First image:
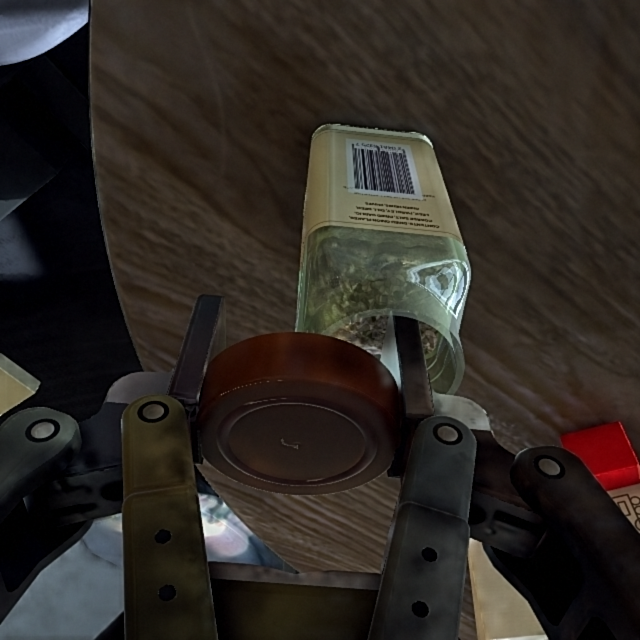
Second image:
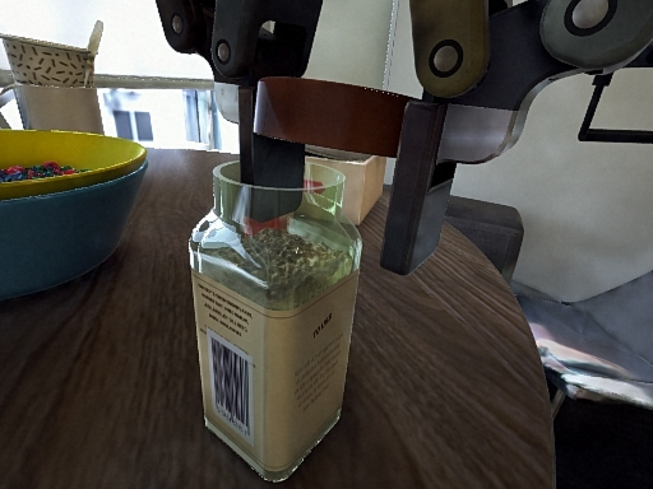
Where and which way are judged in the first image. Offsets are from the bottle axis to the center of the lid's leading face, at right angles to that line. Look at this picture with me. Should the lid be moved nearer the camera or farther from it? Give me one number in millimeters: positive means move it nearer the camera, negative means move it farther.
-1.9 mm

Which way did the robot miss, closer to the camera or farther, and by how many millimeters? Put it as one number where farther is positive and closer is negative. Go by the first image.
-1.9 mm

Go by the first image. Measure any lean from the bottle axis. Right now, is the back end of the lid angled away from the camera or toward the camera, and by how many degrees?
Away from the camera, 8 degrees

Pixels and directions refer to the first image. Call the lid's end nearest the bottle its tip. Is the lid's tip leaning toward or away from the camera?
It's leaning toward the camera.

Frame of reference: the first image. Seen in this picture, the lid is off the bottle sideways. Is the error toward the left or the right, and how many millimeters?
Toward the left, 19.7 mm
